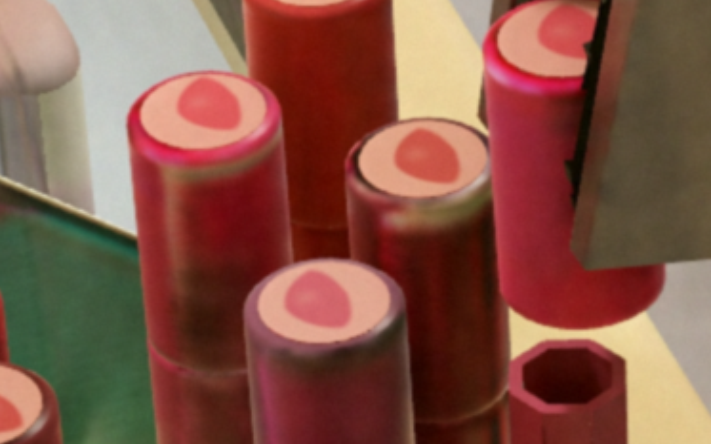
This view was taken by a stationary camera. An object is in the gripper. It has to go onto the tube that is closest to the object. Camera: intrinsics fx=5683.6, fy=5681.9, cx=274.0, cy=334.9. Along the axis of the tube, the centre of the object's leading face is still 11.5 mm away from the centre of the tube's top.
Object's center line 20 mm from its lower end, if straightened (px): [576, 124]
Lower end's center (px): [582, 282]
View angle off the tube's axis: 51°
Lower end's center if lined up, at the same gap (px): [563, 287]
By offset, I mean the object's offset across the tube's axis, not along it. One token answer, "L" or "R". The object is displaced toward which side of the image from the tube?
R
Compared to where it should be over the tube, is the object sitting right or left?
right
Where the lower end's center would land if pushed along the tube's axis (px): [586, 371]
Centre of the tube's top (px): [566, 375]
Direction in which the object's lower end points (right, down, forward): [0.08, 0.80, 0.60]
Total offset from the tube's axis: 2.1 mm
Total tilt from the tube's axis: 2°
